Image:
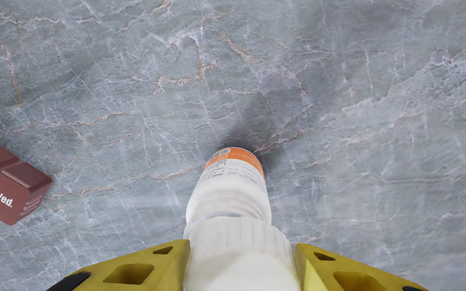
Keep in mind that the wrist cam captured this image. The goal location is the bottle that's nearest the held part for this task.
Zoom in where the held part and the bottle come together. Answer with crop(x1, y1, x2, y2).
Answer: crop(140, 81, 350, 291)
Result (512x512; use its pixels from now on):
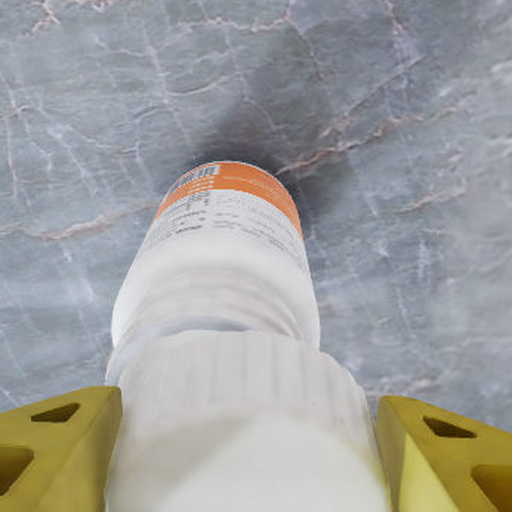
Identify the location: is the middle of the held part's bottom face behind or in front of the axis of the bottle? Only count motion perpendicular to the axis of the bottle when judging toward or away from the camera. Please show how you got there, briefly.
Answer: Leading end at (247, 432), bottle at (205, 409)
Gap along the axis ≈ 2.2 mm
Pushed straight on, it lands at (247, 422)
Its miss has a component of 9.2 px away from the viewer
Scale that way ≈ 4.82 px/mm
Offset = 9.2 / 4.82 = 1.9 mm
Answer: Behind
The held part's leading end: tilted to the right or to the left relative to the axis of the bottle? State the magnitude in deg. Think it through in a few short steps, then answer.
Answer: Leading end at (247, 432)
10 mm back along its center line: (246, 487)
If it were straight, that would be at (246, 483)
The difference has a component of 0.4 px to the right
At about 6.68 px/mm, that's 0.4 / 6.68 = 0.1 mm
Its back end leans asin(0.1 / 10) = 1° that way, so its leading end points to the left
Answer: 1 degree left
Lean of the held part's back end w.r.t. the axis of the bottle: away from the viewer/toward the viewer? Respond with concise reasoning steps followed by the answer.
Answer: Leading end at (247, 432)
10 mm back along its center line: (246, 487)
If it were straight, that would be at (246, 483)
The difference has a component of 4.0 px away from the viewer
At about 5.27 px/mm, that's 4.0 / 5.27 = 0.8 mm
Its back end leans asin(0.8 / 10) = 5° that way, so its leading end points toward the viewer
Answer: Away
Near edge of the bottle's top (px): (211, 316)
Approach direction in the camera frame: [0.05, -0.28, 0.96]
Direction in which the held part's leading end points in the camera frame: [0.05, -0.35, 0.94]
